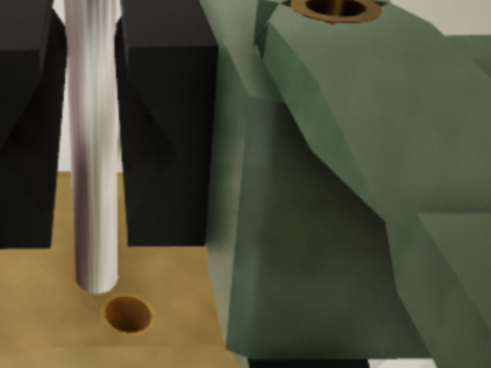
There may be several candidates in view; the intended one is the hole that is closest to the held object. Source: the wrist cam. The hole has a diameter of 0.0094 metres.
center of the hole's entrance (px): (128, 313)
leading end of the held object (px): (96, 279)
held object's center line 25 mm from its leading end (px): (93, 174)
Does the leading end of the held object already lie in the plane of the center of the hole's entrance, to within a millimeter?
no
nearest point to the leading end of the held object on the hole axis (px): (131, 284)
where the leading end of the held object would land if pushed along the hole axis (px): (93, 308)
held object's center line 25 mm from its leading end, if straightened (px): (107, 173)
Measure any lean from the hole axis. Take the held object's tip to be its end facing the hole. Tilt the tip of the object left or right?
Left
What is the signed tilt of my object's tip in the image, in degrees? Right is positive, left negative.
5°
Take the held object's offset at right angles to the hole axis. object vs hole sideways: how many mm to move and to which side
7 mm, right
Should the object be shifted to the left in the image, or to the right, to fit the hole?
It should be shifted to the right.
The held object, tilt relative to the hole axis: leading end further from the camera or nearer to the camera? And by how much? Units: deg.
further, 1 degree
